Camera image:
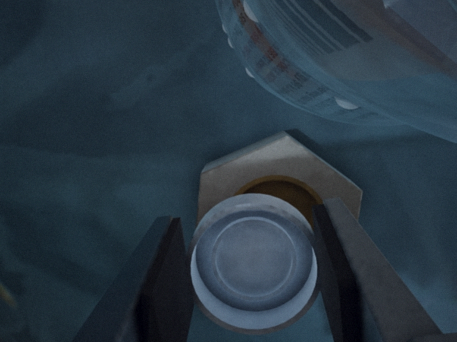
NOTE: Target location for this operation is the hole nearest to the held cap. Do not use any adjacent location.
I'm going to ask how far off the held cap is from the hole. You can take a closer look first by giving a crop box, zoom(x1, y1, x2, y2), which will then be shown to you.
zoom(70, 62, 350, 342)
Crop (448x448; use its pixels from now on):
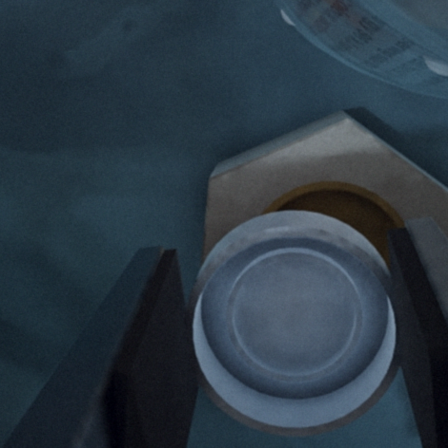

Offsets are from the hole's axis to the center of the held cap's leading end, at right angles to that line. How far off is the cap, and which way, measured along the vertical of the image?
7.6 mm toward the top

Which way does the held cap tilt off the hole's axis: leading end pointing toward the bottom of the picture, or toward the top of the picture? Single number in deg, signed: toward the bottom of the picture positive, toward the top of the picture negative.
-1
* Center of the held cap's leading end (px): x=294, y=307
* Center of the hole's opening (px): x=329, y=265
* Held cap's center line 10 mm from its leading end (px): x=293, y=329
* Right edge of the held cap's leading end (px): x=396, y=309
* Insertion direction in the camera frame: [0.04, -0.16, 0.99]
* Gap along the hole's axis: 54.1 mm
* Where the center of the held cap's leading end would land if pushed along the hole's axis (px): x=292, y=233
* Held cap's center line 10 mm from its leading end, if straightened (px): x=294, y=328
